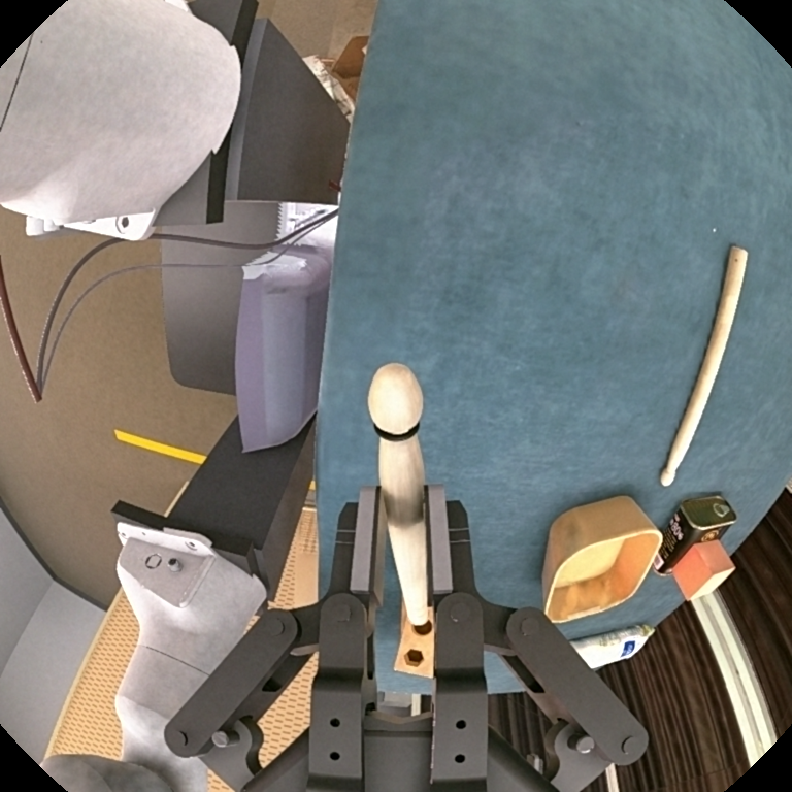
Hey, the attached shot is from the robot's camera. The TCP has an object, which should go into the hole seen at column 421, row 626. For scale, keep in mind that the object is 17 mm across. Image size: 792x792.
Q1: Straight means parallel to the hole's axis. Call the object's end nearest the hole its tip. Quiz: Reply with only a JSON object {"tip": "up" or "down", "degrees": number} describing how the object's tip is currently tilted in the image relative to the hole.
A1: {"tip": "down", "degrees": 13}
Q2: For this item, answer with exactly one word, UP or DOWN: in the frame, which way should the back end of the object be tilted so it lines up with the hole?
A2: DOWN
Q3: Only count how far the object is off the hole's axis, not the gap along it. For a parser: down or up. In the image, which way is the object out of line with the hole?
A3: up
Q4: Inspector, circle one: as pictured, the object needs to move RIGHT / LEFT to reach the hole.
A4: Right
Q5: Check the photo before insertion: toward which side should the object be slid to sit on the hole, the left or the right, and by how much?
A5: The right, 2 mm
